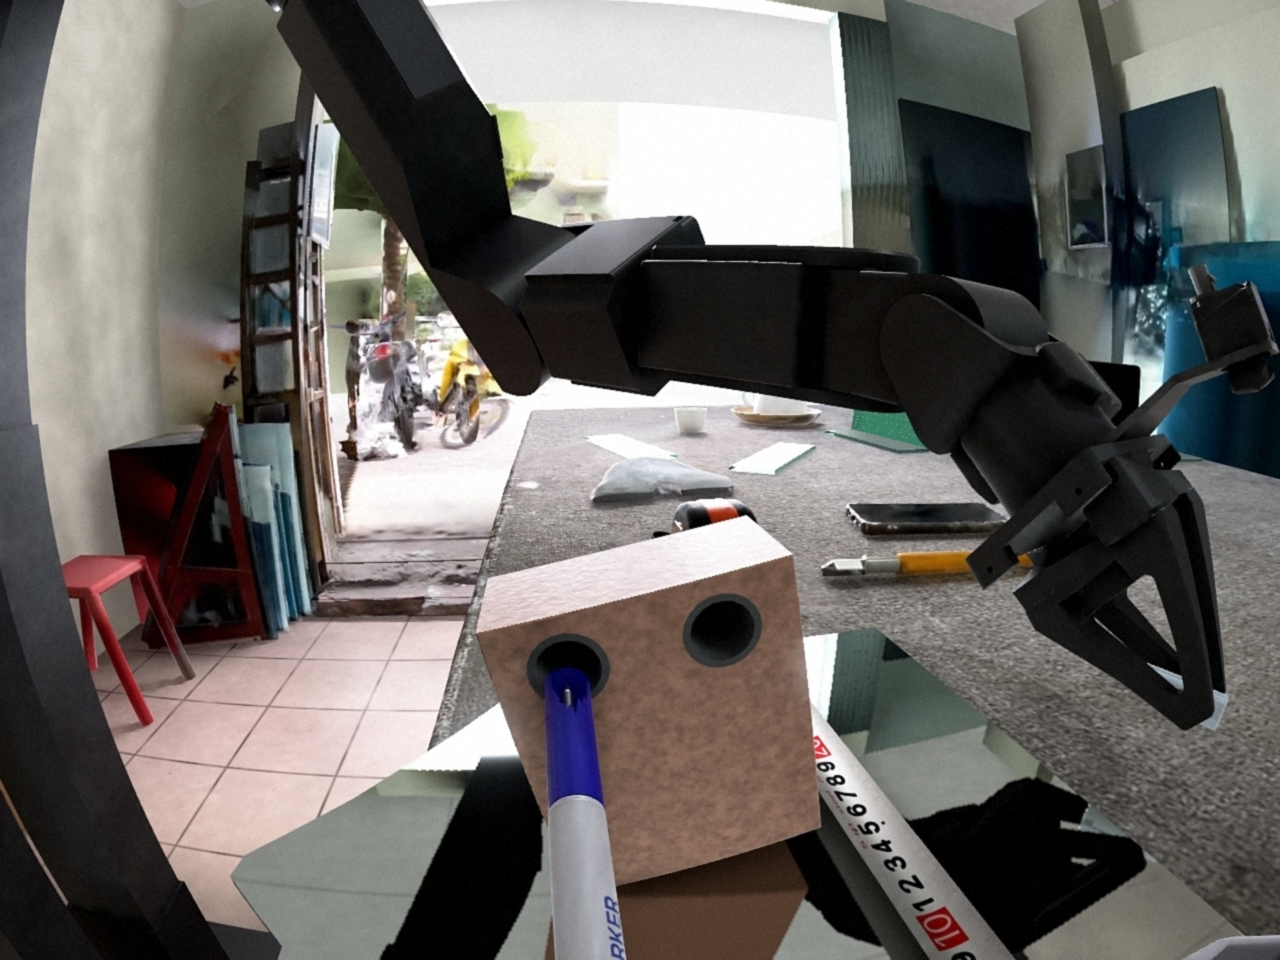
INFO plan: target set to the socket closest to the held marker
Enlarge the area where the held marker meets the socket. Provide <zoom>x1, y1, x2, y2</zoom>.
<zoom>450, 580, 680, 810</zoom>
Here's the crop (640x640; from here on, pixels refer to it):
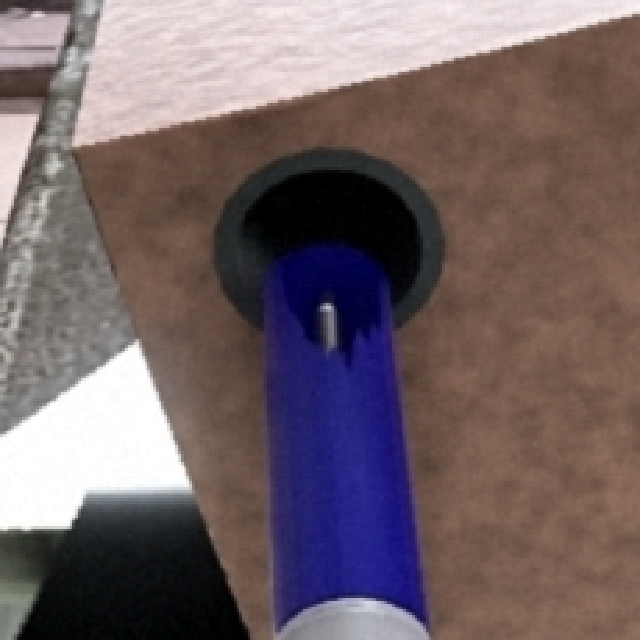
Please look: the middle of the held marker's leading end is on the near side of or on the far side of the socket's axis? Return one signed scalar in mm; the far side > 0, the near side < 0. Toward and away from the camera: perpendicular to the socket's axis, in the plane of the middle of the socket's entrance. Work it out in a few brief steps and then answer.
Leading end at (325, 289), socket at (329, 252)
Gap along the axis ≈ 2.2 mm
Pushed straight in, it lands at (324, 276)
Its miss has a component of 23.9 px to the far side
Scale that way ≈ 10.46 px/mm
Offset = 23.9 / 10.46 = 2.3 mm
Final answer: 2.3
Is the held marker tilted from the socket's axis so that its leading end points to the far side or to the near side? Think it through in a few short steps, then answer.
If it were straight, the held marker would be seen about 30° from end-on
It's seen about 38° from end-on
Its tail end leans 38 - 30 = 8° to the far side, so its leading end points to the near side
Final answer: near side
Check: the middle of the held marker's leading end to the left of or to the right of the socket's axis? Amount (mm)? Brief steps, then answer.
Leading end at (325, 289), socket at (329, 252)
Gap along the axis ≈ 2.2 mm
Pushed straight in, it lands at (324, 276)
Its miss has a component of 6.6 px left
Scale that way ≈ 12.12 px/mm
Offset = 6.6 / 12.12 = 0.5 mm
Final answer: left, 0.5 mm
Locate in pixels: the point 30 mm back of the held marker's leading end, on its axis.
(345, 554)
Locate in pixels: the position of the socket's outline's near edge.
(322, 168)
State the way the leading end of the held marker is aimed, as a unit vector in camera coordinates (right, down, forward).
[-0.14, -0.34, 0.93]
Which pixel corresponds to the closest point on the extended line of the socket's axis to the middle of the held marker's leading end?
(330, 265)
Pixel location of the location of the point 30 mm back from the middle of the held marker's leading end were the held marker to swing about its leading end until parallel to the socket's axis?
(345, 507)
